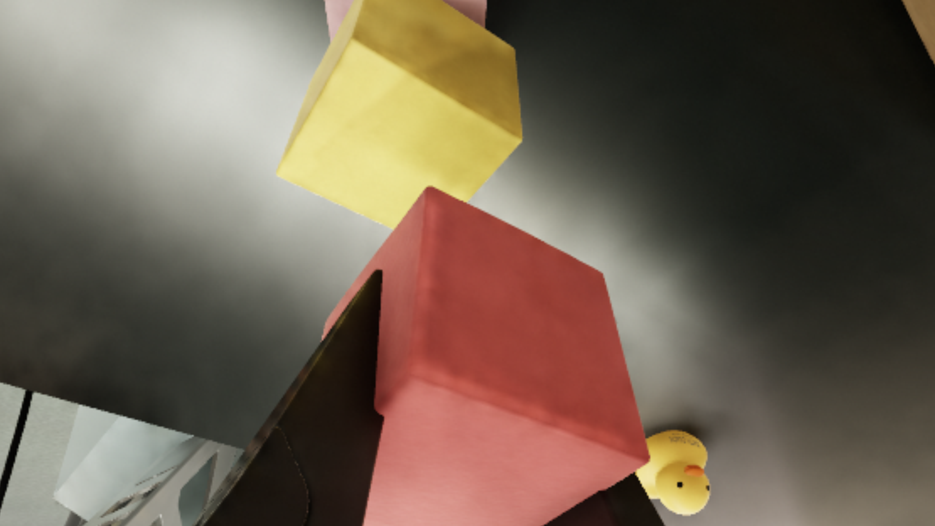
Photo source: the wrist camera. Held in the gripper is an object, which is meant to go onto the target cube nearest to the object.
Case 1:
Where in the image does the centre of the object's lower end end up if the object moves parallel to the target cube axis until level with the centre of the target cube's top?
(463, 207)
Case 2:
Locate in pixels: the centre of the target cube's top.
(396, 159)
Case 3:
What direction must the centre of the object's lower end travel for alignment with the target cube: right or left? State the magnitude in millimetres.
left, 14.0 mm
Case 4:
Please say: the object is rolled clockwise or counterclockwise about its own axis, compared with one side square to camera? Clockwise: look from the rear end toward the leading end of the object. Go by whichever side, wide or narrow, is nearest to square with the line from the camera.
clockwise
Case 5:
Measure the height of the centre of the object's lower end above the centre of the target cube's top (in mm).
22.9 mm
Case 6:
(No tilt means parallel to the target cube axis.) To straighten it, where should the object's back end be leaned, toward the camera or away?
It should be leaned away from the camera.
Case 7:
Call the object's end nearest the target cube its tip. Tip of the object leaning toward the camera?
No
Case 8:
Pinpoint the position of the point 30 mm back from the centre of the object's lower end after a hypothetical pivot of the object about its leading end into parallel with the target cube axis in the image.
(458, 462)
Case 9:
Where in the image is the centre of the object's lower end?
(462, 294)
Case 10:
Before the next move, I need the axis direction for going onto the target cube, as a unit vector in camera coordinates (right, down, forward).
[-0.02, -0.71, 0.71]
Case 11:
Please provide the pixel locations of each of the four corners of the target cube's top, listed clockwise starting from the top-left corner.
(351, 36), (526, 139), (428, 248), (272, 177)
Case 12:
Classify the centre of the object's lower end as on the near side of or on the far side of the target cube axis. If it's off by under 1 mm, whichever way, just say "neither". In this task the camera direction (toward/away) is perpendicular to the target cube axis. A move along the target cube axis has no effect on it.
far side
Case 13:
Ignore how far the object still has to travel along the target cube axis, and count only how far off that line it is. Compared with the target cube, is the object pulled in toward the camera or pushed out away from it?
Pushed out
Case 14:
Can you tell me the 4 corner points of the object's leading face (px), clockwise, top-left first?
(427, 177), (606, 271), (487, 379), (325, 316)
